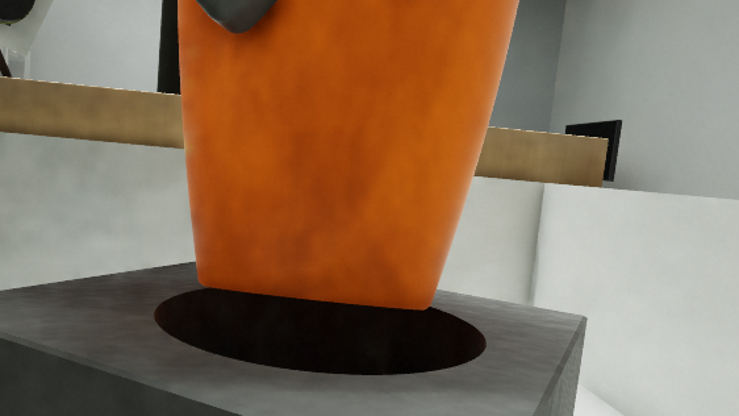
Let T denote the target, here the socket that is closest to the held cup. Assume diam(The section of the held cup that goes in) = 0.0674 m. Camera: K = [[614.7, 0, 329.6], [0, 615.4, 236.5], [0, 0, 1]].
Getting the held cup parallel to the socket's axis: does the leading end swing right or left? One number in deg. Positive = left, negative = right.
-1
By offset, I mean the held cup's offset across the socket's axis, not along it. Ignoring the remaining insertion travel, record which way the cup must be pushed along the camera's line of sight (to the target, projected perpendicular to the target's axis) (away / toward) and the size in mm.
Away, 2 mm
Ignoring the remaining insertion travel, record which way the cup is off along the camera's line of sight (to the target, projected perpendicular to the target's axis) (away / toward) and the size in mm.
Toward, 2 mm
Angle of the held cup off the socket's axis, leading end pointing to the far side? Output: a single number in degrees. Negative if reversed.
-11
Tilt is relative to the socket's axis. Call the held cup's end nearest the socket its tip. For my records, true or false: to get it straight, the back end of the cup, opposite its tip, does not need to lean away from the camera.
True
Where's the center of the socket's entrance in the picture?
(321, 318)
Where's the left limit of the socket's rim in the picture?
(160, 303)
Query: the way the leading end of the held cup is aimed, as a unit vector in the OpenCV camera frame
[-0.10, 0.99, -0.08]
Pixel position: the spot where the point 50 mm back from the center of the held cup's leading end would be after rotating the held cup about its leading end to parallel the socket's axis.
(335, 65)
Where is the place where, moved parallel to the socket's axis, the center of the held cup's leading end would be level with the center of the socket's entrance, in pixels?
(312, 320)
